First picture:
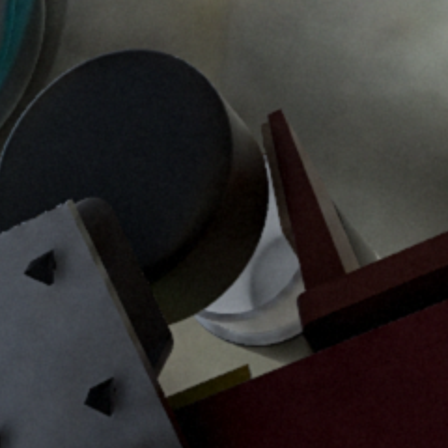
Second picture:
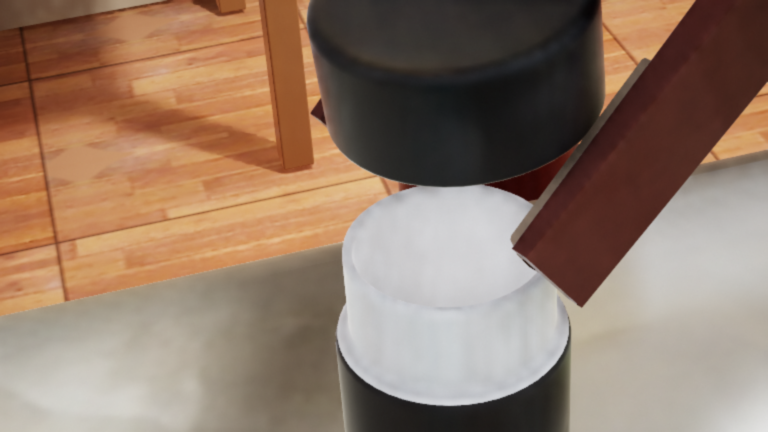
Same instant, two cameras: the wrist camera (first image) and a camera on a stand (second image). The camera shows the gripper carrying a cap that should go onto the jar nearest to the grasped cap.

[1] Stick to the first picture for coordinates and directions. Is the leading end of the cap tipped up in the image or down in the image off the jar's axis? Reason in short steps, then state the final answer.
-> Leading end at (154, 204)
20 mm back along its center line: (109, 167)
If it were straight, that would be at (111, 176)
The difference has a component of 9.4 px up in the image
At about 5.1 px/mm, that's 9.4 / 5.1 = 1.8 mm
Its back end leans asin(1.8 / 20) = 5° that way, so its leading end points down in the image
Final answer: Down
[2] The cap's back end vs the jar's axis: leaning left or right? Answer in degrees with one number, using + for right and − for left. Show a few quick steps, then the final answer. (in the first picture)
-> Leading end at (154, 204)
20 mm back along its center line: (109, 167)
If it were straight, that would be at (111, 176)
The difference has a component of 2.8 px left
At about 4.81 px/mm, that's 2.8 / 4.81 = 0.6 mm
Its back end leans asin(0.6 / 20) = 2° that way, so its leading end points right
Final answer: -2
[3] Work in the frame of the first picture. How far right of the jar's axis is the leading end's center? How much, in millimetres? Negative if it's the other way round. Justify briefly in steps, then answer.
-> Leading end at (154, 204), jar at (228, 230)
Gap along the axis ≈ 34.3 mm
Pushed straight on, it lands at (211, 242)
Its miss has a component of 17.0 px left
Scale that way ≈ 3.94 px/mm
Offset = 17.0 / 3.94 = 4.3 mm
Final answer: -4.3
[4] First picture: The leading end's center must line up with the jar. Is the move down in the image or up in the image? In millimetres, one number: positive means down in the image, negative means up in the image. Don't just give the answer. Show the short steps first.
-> Leading end at (154, 204), jar at (228, 230)
Gap along the axis ≈ 34.3 mm
Pushed straight on, it lands at (211, 242)
Its miss has a component of 10.0 px down in the image
Scale that way ≈ 4.14 px/mm
Offset = 10.0 / 4.14 = 2.4 mm
Final answer: -2.4
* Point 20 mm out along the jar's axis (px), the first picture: (198, 208)
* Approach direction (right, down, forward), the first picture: [0.40, 0.43, 0.81]
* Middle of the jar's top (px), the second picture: (449, 242)
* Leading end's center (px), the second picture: (464, 99)
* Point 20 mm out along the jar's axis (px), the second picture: (445, 157)
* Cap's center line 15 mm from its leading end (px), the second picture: (455, 29)
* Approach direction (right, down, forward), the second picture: [0.06, 0.81, 0.59]
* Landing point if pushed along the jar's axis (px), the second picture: (469, 251)
